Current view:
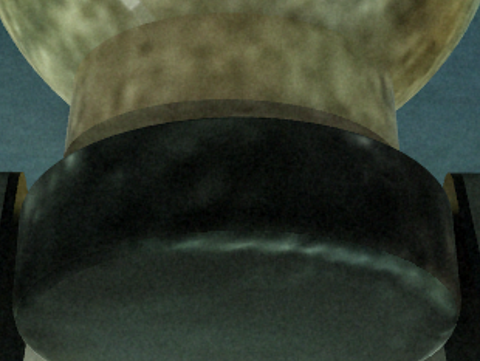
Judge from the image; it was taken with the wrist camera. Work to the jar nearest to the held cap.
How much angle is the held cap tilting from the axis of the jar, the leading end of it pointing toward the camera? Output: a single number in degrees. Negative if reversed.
-7
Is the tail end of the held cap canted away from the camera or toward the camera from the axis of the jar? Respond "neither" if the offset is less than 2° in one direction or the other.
Toward
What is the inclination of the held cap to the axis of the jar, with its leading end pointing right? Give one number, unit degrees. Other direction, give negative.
-1
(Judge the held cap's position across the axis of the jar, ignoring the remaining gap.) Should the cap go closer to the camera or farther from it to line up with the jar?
Farther
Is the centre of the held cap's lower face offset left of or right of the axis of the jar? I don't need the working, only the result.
Right
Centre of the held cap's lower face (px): [235, 232]
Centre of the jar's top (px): [232, 176]
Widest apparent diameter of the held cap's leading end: 432 px
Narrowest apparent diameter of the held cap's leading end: 200 px
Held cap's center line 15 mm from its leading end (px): [236, 323]
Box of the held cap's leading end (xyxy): [19, 116, 451, 315]
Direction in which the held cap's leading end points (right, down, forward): [-0.01, -0.89, 0.46]
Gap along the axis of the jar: 12 mm
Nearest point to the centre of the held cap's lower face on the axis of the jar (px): [230, 248]
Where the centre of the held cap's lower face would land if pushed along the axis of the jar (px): [236, 158]
